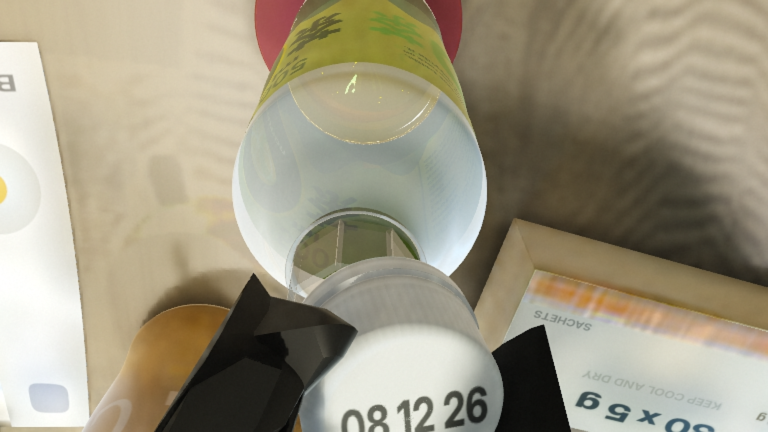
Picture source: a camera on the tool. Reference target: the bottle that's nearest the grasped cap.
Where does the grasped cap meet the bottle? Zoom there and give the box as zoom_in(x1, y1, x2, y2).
zoom_in(240, 112, 560, 432)
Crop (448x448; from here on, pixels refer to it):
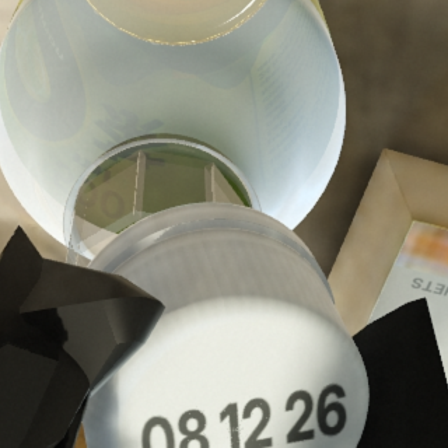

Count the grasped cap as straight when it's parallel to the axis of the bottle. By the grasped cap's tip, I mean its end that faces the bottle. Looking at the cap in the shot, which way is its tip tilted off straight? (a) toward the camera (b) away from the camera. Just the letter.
b

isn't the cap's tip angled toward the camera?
no

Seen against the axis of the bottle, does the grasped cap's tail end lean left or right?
right

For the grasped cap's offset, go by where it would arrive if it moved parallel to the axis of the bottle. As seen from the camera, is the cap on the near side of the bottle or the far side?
near

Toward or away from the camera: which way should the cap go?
Away from the camera
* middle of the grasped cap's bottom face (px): (196, 318)
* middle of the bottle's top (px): (157, 299)
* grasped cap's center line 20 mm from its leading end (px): (233, 422)
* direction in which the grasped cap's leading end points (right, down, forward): [-0.19, -0.39, 0.90]
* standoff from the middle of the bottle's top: 8 mm
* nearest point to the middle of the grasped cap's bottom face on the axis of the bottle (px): (155, 338)
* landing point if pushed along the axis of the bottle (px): (196, 279)
